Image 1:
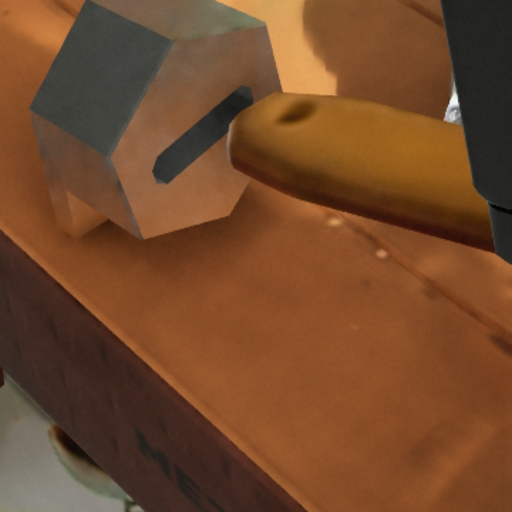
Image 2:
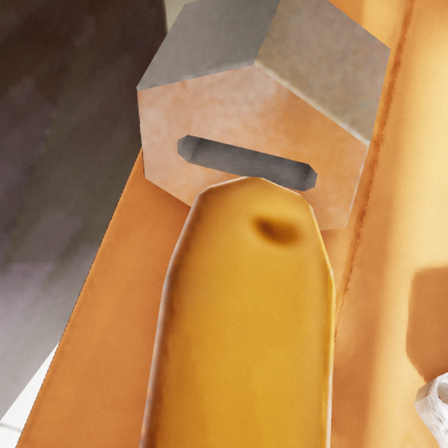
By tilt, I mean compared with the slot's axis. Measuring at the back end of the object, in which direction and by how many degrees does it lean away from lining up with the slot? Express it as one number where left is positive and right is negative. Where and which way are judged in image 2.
-9°
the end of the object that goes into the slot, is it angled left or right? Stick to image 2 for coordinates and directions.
left
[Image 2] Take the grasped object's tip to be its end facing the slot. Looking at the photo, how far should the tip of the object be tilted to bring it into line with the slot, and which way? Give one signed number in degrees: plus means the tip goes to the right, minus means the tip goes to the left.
9°
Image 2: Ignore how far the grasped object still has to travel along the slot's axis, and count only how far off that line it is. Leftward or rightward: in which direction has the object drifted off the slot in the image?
Rightward
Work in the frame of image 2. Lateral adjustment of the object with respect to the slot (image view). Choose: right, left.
Left
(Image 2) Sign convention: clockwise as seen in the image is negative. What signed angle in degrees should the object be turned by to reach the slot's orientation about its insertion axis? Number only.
10
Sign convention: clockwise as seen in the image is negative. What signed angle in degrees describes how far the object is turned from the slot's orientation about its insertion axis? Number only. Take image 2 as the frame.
-10
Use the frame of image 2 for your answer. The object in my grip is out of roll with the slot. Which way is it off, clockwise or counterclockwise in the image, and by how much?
Clockwise, by 10°.
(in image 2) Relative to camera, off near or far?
Near
